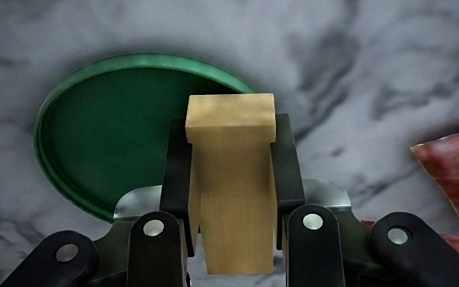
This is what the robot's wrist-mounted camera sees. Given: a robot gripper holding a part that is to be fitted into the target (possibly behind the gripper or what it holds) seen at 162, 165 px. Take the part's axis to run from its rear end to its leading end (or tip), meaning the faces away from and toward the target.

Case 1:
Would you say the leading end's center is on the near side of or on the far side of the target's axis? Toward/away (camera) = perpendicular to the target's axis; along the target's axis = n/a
far side
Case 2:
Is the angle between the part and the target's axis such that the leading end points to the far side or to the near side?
far side
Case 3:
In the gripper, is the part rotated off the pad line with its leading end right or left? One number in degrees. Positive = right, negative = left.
2
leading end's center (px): (236, 179)
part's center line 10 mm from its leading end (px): (236, 201)
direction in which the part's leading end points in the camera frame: [0.00, -0.67, 0.74]
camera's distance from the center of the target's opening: 16.8 cm
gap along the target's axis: 2.8 mm
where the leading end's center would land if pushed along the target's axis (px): (236, 173)
